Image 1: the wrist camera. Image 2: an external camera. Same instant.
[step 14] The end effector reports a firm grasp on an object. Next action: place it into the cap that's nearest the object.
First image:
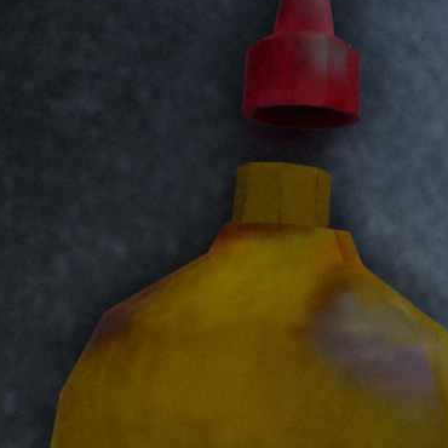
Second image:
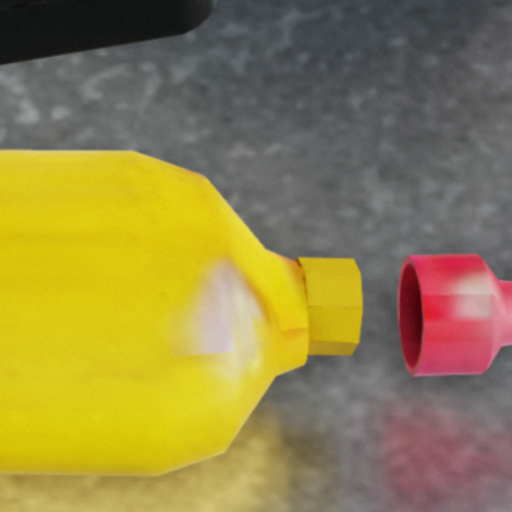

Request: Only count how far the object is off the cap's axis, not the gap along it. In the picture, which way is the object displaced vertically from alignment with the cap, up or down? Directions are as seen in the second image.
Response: Up
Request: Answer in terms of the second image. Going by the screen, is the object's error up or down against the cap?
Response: The error is up on the screen.
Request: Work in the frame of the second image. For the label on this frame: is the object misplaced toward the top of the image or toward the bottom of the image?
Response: Top
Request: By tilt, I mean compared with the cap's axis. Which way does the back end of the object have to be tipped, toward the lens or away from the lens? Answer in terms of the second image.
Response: Away from the lens
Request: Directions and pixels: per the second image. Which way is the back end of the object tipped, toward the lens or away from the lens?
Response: Toward the lens
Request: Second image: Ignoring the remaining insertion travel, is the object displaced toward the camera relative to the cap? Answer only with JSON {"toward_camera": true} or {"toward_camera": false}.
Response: {"toward_camera": false}
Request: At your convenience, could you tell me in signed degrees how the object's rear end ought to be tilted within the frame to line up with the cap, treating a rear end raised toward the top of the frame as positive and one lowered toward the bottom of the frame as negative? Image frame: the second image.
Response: -2.4°
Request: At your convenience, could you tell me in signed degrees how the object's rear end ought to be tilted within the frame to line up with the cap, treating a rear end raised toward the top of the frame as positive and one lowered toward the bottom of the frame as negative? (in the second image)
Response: -2.4°
